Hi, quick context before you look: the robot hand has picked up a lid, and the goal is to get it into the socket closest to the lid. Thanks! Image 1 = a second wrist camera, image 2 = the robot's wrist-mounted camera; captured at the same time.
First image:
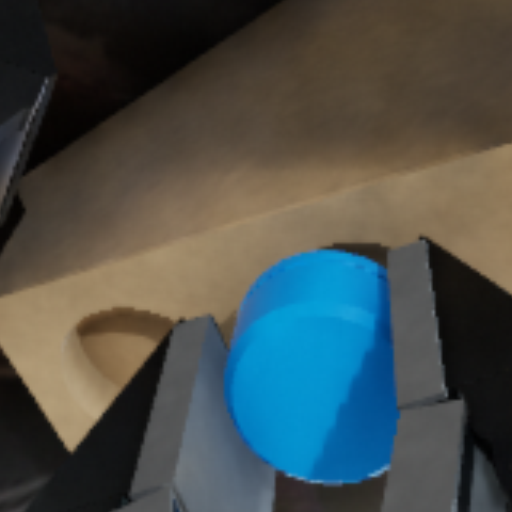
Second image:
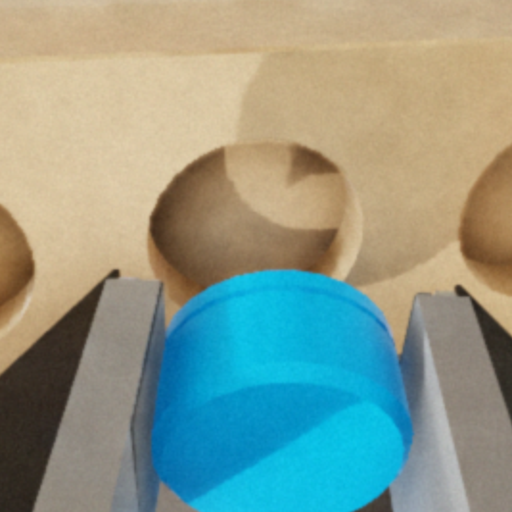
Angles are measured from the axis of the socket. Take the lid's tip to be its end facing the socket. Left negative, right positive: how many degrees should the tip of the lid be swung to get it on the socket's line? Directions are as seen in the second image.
-9°
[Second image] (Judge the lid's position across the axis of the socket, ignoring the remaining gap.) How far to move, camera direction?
9 mm toward the camera.
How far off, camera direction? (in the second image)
9 mm too far from the camera.
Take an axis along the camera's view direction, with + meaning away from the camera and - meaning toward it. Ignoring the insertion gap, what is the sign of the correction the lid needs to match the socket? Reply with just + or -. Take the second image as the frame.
-
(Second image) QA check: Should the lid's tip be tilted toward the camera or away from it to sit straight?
The tip should be tilted 6° away from the camera.
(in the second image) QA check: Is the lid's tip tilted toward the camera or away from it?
The tip is tilted 6° toward the camera.
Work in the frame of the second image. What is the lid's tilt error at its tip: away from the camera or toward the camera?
The tip is off by 6° toward the camera.
